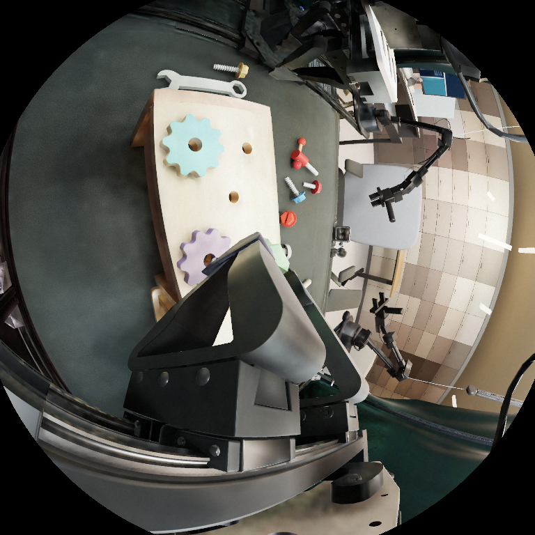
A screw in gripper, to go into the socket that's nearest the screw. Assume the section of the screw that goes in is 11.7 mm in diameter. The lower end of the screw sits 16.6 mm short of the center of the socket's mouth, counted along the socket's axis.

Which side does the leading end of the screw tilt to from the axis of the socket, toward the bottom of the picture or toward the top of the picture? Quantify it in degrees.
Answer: Hard to tell from this view: somewhere between 17 deg up and 15 deg down. I'd look again from closer, or from another side.
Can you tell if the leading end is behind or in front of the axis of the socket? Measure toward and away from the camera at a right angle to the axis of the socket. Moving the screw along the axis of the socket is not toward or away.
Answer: in front
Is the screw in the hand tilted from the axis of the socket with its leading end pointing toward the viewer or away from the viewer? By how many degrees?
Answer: Unclear from this view: somewhere between 22 deg toward and 10 deg away. I'd look again from closer, or from another side.
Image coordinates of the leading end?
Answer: [215, 264]
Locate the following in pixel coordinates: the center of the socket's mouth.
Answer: [209, 260]
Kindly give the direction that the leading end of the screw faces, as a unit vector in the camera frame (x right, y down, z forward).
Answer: [-0.72, -0.03, 0.69]
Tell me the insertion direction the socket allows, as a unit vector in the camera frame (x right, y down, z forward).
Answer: [-0.70, -0.22, 0.67]
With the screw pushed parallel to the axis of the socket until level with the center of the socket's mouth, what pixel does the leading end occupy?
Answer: [205, 260]
